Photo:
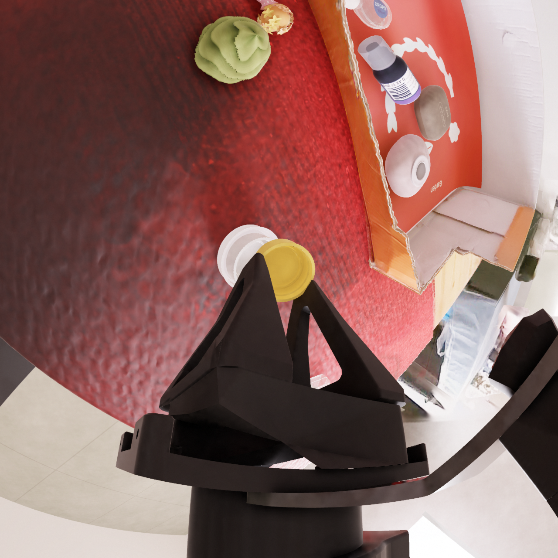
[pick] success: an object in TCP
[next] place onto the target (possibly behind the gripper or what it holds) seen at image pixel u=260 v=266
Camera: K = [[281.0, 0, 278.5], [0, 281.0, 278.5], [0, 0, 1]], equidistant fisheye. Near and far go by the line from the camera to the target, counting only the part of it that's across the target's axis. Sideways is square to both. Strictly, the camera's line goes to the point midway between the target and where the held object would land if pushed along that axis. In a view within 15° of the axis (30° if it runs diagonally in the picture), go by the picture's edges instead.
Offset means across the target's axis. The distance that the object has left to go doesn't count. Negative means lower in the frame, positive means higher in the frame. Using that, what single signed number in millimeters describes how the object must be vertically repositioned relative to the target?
-6 mm

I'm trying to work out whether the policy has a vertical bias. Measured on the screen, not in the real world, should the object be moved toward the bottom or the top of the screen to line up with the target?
Bottom

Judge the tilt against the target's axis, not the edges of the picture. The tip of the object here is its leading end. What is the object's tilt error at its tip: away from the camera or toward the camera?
The tip is off by 17° away from the camera.

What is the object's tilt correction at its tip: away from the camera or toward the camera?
The tip needs 17° toward the camera.

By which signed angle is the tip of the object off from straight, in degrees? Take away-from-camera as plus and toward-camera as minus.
+17°
